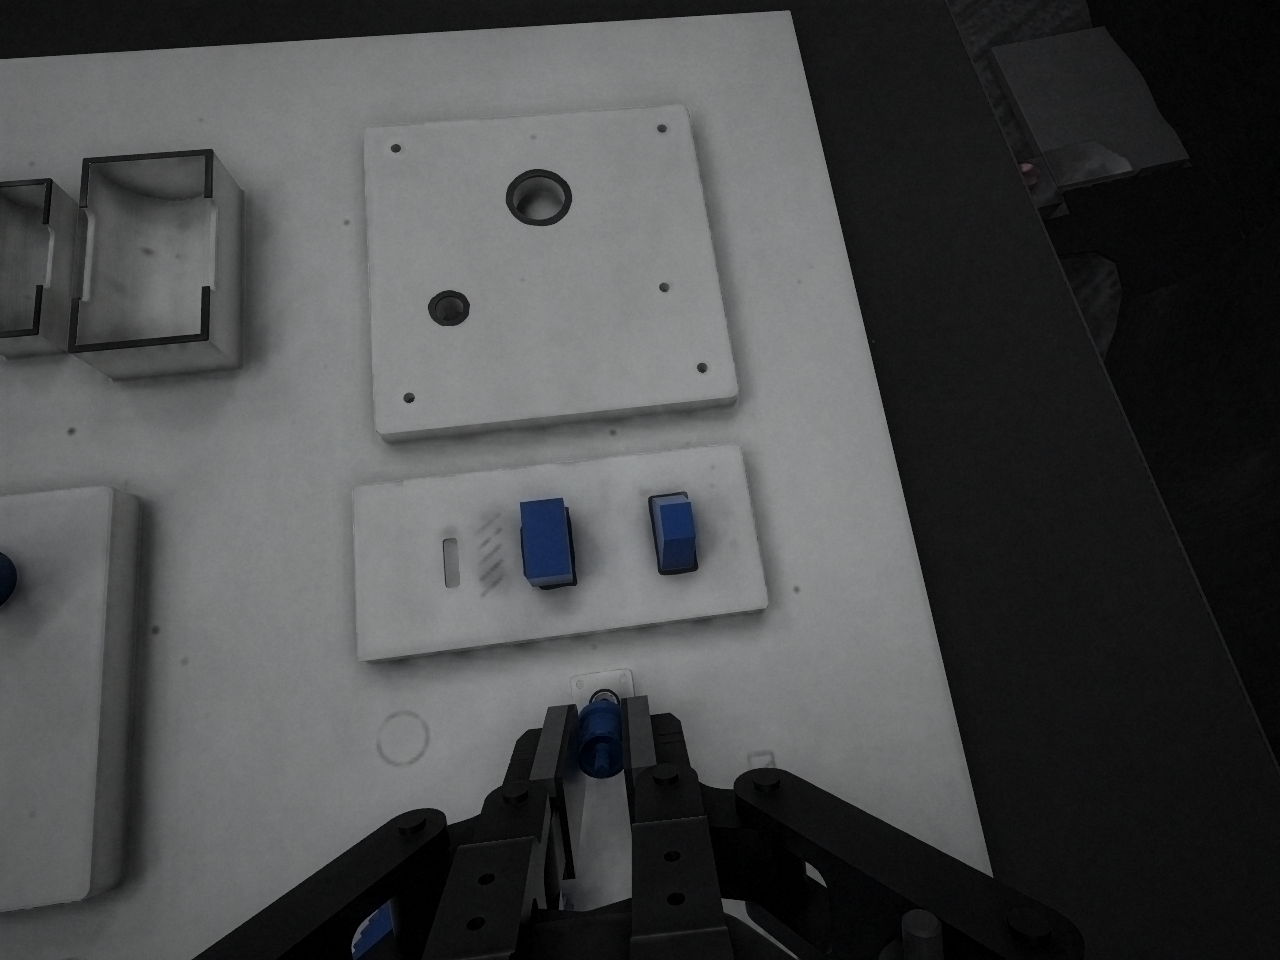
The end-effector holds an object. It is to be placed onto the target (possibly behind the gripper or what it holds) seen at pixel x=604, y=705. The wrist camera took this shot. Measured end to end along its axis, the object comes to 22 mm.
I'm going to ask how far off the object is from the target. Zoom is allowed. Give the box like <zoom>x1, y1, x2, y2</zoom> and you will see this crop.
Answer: <zoom>530, 650, 660, 780</zoom>
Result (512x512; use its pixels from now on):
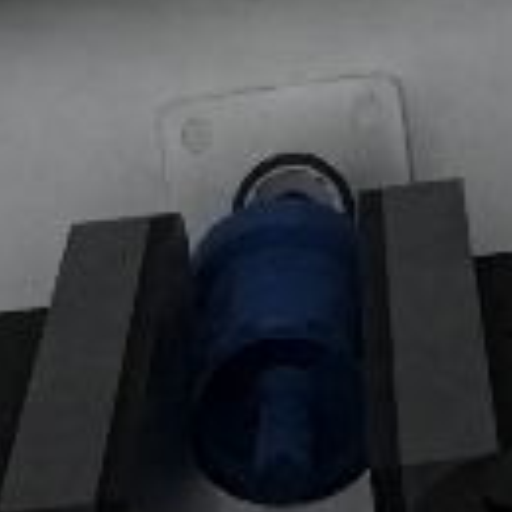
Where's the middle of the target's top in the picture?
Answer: [293, 218]
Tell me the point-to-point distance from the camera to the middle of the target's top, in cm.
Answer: 20.1 cm
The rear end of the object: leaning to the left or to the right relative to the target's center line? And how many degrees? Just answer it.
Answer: 0 degrees
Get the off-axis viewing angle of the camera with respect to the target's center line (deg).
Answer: 2 degrees
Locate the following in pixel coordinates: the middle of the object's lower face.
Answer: [286, 291]
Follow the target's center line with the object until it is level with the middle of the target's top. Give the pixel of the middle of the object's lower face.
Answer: [286, 288]
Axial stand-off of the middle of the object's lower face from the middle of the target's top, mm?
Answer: Hard to tell from nearly end-on: probably 0 to 19 mm. A look from the side would help.
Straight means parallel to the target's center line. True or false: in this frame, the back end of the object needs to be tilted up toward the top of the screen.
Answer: True
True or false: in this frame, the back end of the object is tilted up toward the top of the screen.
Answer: False
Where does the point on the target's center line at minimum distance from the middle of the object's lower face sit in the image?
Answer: [293, 220]
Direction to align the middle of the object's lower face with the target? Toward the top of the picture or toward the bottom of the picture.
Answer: Up
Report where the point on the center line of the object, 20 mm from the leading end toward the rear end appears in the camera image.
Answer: [283, 467]
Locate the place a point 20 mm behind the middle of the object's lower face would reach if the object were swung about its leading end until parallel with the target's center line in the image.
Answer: [286, 310]
